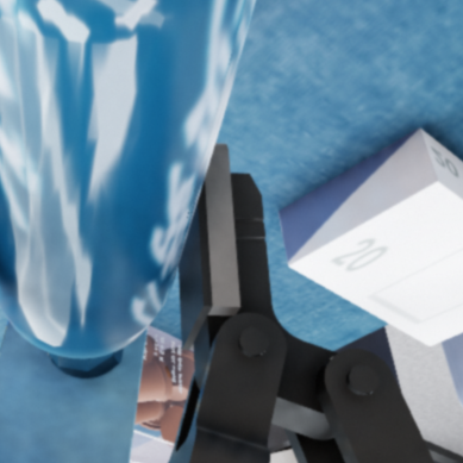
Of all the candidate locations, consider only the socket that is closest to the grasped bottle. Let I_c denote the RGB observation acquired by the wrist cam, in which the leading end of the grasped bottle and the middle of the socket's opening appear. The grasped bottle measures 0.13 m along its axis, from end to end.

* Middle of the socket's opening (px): [85, 343]
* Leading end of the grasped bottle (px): [79, 336]
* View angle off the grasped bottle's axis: 26°
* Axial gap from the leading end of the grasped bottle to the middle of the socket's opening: 3.8 mm
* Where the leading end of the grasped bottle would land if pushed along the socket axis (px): [78, 343]

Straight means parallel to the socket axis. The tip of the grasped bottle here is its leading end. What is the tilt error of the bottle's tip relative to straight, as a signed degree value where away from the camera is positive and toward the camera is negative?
+7°

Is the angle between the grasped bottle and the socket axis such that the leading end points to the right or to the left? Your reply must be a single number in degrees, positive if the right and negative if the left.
-1

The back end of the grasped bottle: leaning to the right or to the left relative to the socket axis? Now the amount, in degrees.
Right, 1°

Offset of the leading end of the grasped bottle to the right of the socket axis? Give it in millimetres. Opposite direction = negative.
-2.0
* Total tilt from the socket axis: 7°
